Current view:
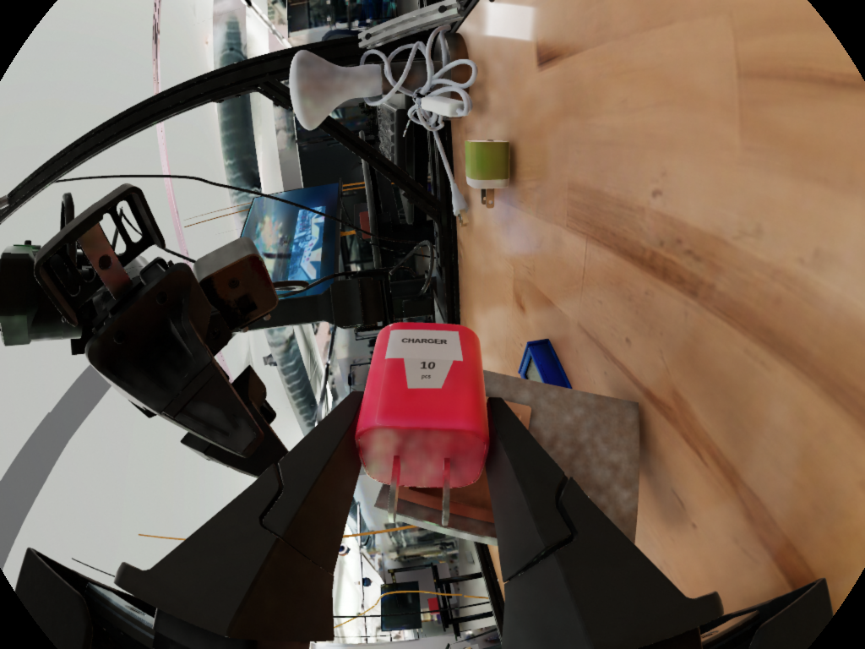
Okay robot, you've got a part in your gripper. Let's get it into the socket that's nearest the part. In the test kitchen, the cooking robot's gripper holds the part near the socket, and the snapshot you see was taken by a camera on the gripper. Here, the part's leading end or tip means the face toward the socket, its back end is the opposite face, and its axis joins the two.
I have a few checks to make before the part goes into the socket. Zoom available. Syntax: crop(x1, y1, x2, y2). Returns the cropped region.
crop(230, 250, 570, 590)
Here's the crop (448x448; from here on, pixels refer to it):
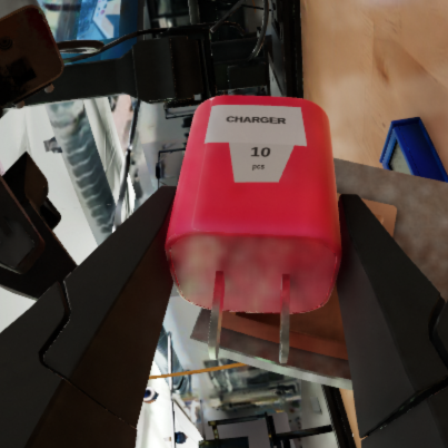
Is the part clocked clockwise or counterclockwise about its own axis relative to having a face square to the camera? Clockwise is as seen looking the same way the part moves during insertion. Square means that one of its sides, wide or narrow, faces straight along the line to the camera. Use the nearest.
Clockwise
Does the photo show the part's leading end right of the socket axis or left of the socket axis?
Left
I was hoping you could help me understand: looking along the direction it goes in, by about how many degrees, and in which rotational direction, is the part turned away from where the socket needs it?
15° counterclockwise
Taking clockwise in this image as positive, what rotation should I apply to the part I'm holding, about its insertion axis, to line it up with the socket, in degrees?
+15°
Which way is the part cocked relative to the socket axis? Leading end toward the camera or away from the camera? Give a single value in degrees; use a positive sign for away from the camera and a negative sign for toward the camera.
-11
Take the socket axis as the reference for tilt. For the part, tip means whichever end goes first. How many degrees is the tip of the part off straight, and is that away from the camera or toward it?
11°, toward the camera
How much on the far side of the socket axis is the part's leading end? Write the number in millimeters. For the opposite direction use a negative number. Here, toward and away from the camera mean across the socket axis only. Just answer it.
0.1
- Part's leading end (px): (257, 245)
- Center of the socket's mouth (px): (311, 264)
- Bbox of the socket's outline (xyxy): [229, 189, 383, 346]
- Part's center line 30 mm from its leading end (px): (257, 165)
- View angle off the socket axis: 20°
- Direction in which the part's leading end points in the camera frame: [-0.01, 0.78, 0.62]
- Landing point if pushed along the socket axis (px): (258, 259)
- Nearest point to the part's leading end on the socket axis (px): (315, 250)
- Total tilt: 11°
